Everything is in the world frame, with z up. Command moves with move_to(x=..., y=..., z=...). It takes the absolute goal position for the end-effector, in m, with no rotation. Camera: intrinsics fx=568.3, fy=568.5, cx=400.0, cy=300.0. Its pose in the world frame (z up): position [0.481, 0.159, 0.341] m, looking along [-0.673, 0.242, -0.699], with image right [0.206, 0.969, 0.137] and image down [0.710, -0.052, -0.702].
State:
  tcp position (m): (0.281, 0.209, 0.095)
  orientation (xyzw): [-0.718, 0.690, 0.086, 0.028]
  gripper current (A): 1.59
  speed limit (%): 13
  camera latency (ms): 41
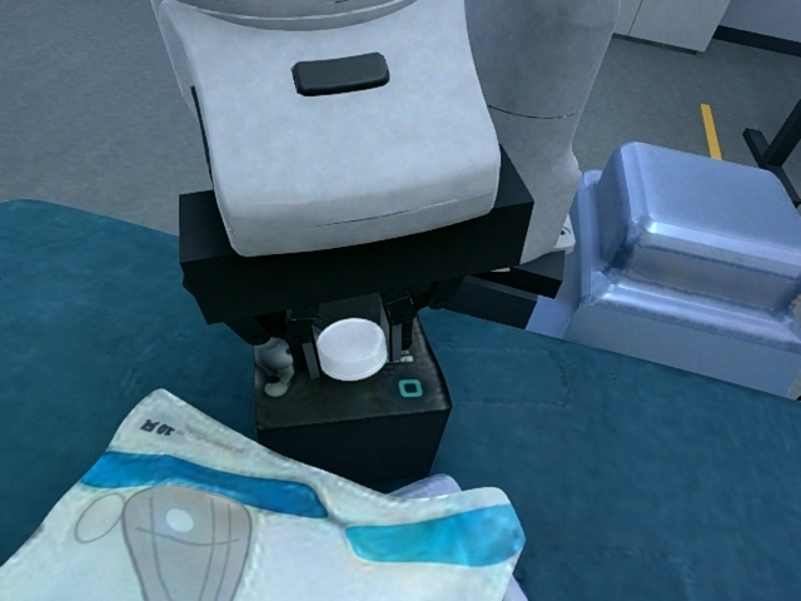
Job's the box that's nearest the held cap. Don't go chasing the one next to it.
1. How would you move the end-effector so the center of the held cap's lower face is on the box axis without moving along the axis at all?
move_to(x=0.267, y=0.208, z=0.095)
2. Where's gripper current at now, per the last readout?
1.59 A
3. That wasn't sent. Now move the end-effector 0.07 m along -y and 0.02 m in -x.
move_to(x=0.261, y=0.139, z=0.095)
